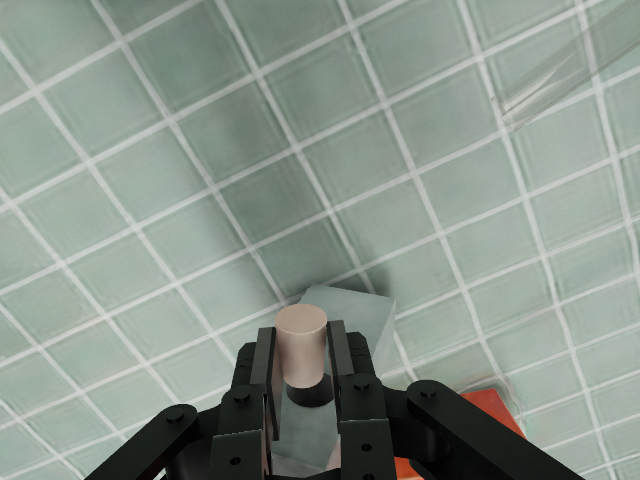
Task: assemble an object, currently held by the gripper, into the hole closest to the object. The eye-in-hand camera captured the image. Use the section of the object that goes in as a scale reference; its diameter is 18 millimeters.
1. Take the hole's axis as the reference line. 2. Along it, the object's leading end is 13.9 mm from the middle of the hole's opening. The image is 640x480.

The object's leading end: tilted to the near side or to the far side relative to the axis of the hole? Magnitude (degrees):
far side, 1°
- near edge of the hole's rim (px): (312, 407)
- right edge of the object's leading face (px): (323, 373)
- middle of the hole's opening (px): (311, 388)
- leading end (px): (303, 374)
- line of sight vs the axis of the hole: 47°
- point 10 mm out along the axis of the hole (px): (311, 369)
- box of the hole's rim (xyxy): [286, 370, 337, 407]
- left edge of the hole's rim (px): (285, 389)
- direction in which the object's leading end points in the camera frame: [0.01, 0.89, 0.46]

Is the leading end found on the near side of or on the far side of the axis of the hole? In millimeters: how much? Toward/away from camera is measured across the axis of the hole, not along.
near side, 7.1 mm

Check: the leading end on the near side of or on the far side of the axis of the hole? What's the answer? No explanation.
near side
